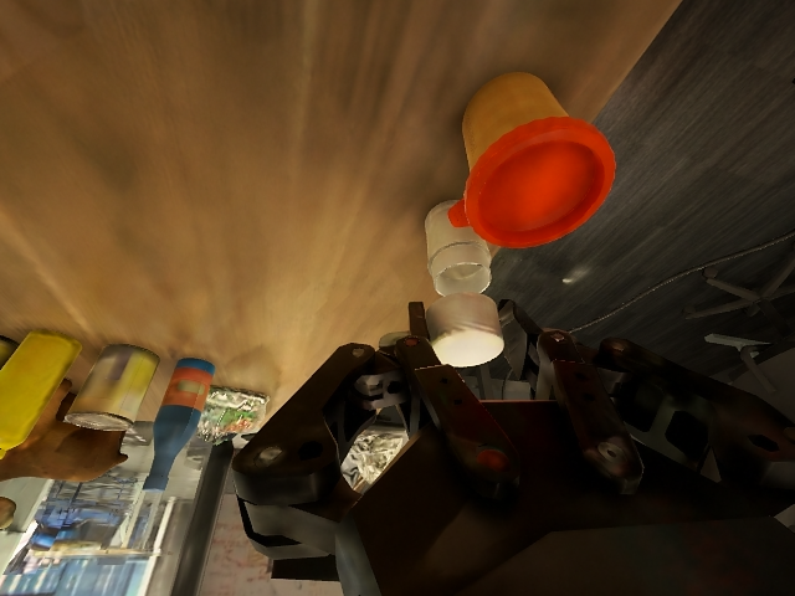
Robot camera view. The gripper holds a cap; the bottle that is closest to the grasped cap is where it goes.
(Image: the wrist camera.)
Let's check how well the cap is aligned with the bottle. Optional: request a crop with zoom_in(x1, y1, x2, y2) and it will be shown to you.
zoom_in(350, 210, 530, 390)
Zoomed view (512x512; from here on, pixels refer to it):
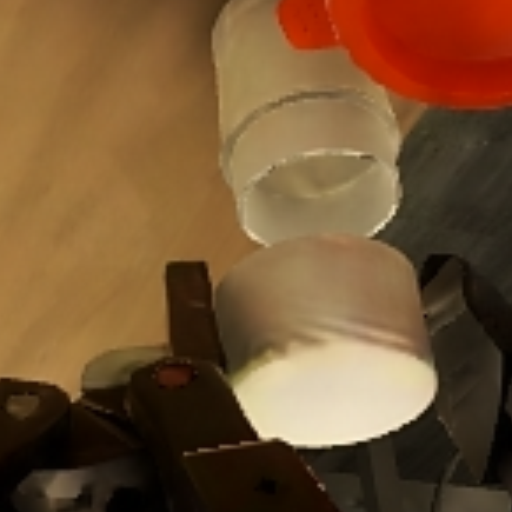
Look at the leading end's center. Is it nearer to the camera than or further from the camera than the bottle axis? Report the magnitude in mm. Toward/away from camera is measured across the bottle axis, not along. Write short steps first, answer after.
Leading end at (313, 294), bottle at (319, 205)
Gap along the axis ≈ 22.1 mm
Pushed straight on, it lands at (297, 191)
Its miss has a component of 17.2 px nearer to the camera
Scale that way ≈ 3.51 px/mm
Offset = 17.2 / 3.51 = 4.9 mm
=> 4.9 mm nearer
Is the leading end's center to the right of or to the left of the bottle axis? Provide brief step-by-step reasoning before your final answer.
Leading end at (313, 294), bottle at (319, 205)
Gap along the axis ≈ 22.1 mm
Pushed straight on, it lands at (297, 191)
Its miss has a component of 19.0 px to the left
Scale that way ≈ 5.68 px/mm
Offset = 19.0 / 5.68 = 3.3 mm
=> left
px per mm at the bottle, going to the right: 5.6
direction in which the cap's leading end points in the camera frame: [-0.02, -0.80, 0.60]
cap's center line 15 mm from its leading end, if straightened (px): (326, 374)
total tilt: 0°
